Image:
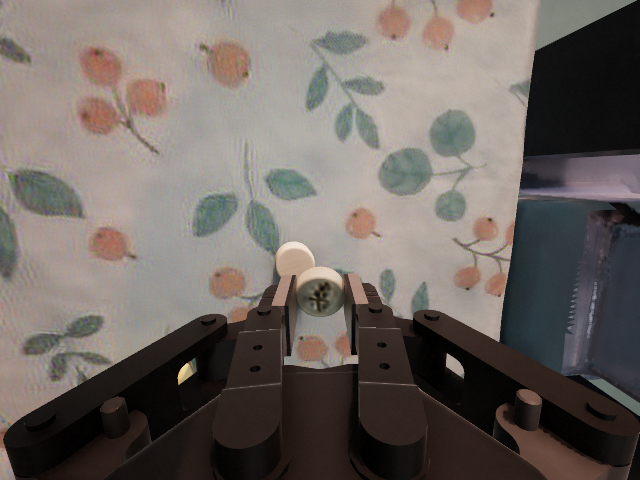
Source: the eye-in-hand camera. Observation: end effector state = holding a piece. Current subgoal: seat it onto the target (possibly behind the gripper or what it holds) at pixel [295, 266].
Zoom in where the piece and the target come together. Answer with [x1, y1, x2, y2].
[250, 220, 370, 340]
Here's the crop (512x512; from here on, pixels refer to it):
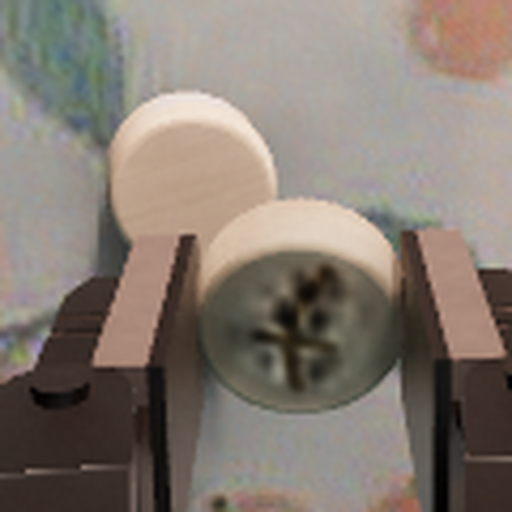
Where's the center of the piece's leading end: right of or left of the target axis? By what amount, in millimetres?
12 mm right
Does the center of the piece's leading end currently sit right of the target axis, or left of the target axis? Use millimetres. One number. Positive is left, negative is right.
-12
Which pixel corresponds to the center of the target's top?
(192, 196)
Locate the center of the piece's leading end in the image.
(300, 283)
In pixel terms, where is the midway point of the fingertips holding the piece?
(300, 334)
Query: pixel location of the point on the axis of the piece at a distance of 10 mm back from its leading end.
(299, 332)
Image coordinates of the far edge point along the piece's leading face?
(316, 366)
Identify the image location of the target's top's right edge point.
(274, 181)
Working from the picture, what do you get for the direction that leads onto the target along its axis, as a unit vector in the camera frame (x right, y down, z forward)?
[-0.10, -0.20, 0.97]
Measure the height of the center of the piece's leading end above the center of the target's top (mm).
38
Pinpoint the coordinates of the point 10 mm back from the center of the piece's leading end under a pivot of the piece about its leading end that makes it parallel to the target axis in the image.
(309, 314)
